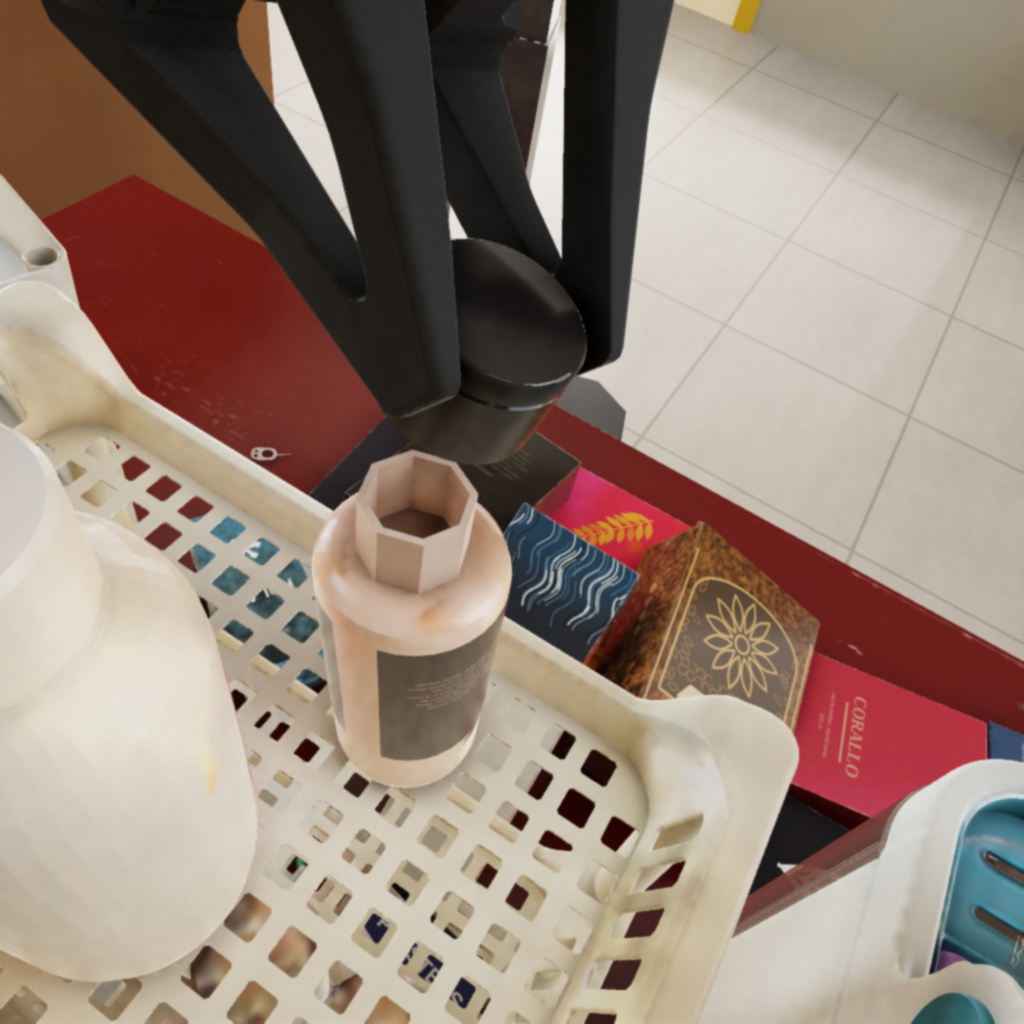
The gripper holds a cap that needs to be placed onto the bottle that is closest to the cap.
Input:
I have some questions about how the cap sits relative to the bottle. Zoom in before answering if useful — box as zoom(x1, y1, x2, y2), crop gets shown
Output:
zoom(230, 240, 730, 740)
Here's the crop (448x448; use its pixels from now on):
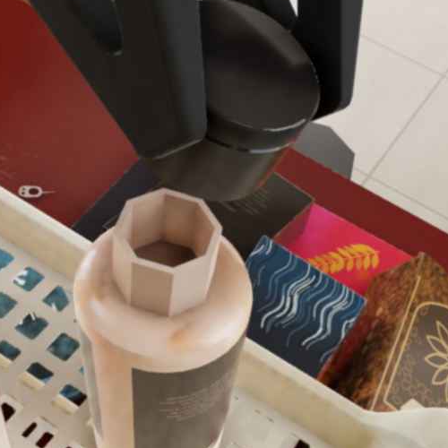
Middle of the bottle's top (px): [168, 229]
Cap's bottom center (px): [201, 135]
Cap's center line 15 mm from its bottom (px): [237, 76]
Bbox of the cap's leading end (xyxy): [125, 73, 271, 201]
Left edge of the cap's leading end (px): [125, 109]
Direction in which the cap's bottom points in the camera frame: [-0.42, 0.49, 0.77]
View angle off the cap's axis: 44°
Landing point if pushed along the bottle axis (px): [187, 238]
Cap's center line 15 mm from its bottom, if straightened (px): [211, 64]
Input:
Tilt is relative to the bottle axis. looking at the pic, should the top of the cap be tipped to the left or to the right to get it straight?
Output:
left
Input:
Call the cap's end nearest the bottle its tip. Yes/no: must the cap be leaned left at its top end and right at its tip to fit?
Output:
yes
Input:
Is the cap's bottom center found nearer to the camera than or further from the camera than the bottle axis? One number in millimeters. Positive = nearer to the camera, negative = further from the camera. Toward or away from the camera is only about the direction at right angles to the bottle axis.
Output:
1.8
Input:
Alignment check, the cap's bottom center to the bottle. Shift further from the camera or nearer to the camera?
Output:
Further
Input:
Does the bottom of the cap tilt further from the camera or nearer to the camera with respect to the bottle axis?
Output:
Further
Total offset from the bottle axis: 4.4 mm
